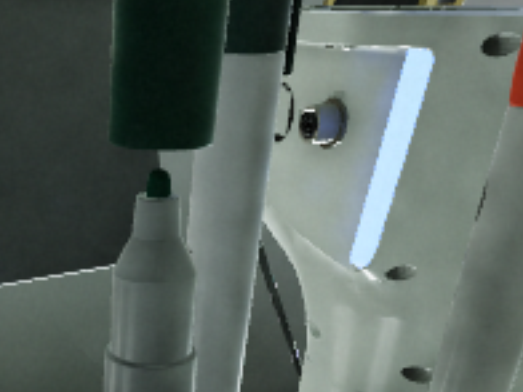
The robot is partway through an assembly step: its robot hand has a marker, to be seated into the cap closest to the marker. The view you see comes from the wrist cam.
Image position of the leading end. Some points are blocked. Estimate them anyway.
(159, 169)
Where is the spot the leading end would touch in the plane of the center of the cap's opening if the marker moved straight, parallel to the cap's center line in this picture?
(161, 139)
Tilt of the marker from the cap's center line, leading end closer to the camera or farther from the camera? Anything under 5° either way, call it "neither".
neither
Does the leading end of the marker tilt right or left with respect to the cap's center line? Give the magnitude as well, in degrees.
Left, 0.8°
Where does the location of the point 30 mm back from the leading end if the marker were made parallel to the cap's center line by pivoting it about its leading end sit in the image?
(149, 349)
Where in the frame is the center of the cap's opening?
(160, 142)
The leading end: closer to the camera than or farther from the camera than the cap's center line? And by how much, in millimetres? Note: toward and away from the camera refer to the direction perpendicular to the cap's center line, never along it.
Can't tell exactly from this view: somewhere between 3 mm closer and 9 mm farther. A closer look or another angle would help.
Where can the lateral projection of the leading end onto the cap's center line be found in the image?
(158, 171)
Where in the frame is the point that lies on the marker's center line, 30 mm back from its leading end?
(151, 349)
